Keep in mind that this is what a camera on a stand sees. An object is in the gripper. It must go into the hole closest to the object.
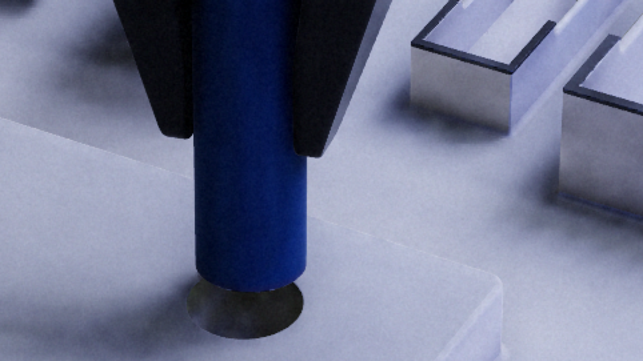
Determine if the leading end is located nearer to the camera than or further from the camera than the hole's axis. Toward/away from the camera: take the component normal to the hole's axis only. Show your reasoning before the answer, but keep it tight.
Leading end at (250, 265), hole at (245, 302)
Gap along the axis ≈ 4.4 mm
Pushed straight in, it lands at (251, 289)
Its miss has a component of 12.5 px further from the camera
Scale that way ≈ 4.21 px/mm
Offset = 12.5 / 4.21 = 3.0 mm
Answer: Further

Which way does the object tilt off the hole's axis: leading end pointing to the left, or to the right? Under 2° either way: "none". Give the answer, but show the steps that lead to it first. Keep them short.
Leading end at (250, 265)
30 mm back along its center line: (250, 82)
If it were straight, that would be at (247, 94)
The difference has a component of 3.4 px to the right
At about 7.15 px/mm, that's 3.4 / 7.15 = 0.5 mm
Its top leans asin(0.5 / 30) = 1° that way, so its leading end points to the left
Answer: none

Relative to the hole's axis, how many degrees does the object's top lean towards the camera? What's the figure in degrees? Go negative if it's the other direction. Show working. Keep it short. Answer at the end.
If it were straight, the object would be seen about 53° from end-on
It's seen about 59° from end-on
Its top leans 59 - 53 = 6° further from the camera, so its leading end points nearer to the camera
Answer: -6
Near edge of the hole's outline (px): (245, 338)
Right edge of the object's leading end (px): (306, 265)
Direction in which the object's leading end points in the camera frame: [0.01, 0.85, 0.52]
